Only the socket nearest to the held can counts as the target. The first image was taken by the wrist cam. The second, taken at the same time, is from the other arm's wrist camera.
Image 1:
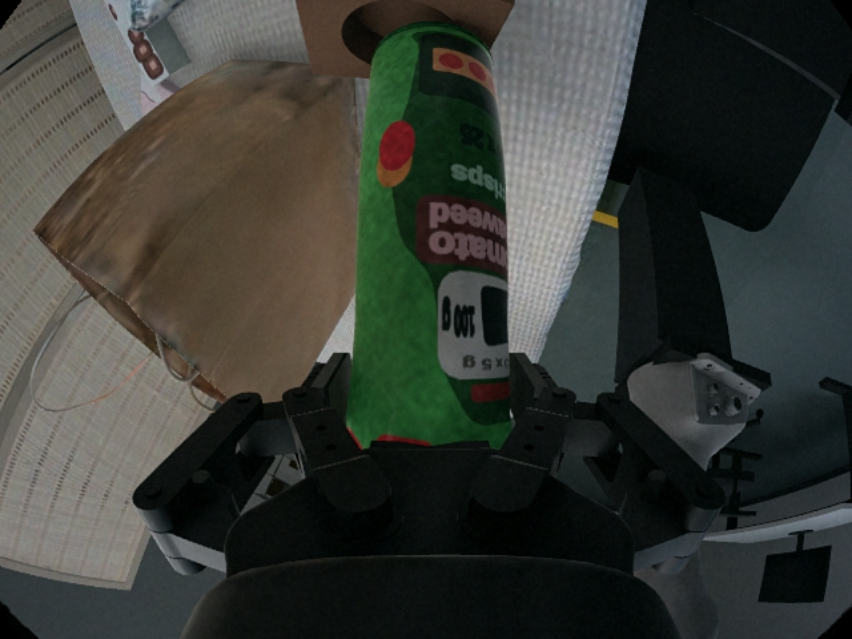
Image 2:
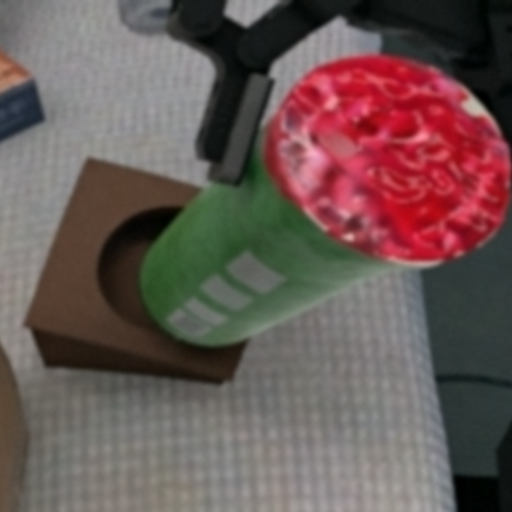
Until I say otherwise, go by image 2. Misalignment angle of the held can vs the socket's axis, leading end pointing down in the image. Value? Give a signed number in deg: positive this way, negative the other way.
7
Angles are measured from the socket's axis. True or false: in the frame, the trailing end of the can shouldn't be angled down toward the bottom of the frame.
False
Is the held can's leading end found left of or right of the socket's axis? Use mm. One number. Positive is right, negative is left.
17
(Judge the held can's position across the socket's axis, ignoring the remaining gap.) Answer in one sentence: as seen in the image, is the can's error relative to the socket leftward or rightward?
Its error is rightward.
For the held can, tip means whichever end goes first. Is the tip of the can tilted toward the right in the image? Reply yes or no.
no
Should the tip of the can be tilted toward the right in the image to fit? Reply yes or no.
yes
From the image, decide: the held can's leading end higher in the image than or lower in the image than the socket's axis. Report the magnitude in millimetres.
Lower, 10 mm
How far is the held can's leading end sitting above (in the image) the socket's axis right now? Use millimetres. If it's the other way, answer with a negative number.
-10
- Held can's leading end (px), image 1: [432, 64]
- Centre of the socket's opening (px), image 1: [402, 40]
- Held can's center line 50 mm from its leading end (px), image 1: [431, 129]
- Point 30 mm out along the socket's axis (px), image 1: [393, 79]
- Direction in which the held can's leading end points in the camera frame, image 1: [0.01, -0.99, 0.11]
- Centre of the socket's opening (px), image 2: [170, 269]
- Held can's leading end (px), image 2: [208, 284]
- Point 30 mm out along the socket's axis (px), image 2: [174, 263]
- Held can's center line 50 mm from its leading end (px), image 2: [238, 262]
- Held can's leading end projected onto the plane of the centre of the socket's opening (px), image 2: [205, 286]
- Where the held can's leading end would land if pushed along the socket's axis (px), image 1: [434, 49]
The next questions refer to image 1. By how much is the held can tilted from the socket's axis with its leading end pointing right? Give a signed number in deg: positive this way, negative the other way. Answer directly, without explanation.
-5
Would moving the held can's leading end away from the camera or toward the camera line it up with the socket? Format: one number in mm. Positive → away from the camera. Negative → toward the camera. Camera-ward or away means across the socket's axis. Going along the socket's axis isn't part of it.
-3
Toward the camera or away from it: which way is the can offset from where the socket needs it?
Away
